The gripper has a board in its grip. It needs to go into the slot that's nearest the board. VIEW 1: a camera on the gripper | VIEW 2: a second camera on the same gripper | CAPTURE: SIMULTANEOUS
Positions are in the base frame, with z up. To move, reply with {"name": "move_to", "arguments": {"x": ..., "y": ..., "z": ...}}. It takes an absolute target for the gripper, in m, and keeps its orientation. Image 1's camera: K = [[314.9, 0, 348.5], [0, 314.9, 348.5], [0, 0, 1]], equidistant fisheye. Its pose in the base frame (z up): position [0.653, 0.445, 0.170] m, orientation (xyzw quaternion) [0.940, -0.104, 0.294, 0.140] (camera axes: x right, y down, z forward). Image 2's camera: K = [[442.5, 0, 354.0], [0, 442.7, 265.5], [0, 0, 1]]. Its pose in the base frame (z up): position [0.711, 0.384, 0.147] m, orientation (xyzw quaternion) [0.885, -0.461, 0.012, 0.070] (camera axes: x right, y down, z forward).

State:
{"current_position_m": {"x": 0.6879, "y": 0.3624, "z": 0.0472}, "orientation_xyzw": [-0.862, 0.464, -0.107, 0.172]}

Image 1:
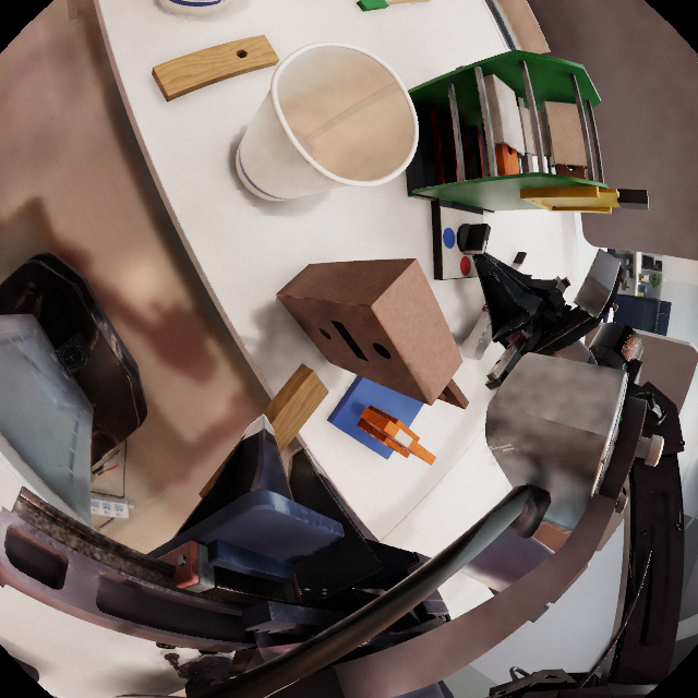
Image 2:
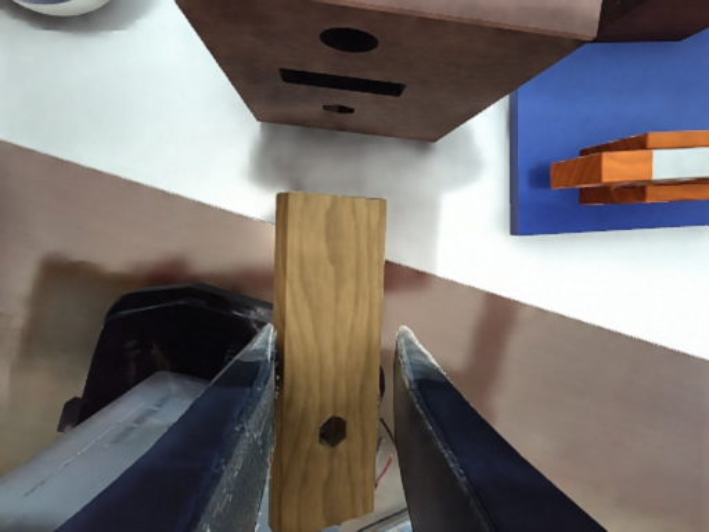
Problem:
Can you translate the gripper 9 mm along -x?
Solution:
{"name": "move_to", "arguments": {"x": 0.6789, "y": 0.3624, "z": 0.0472}}
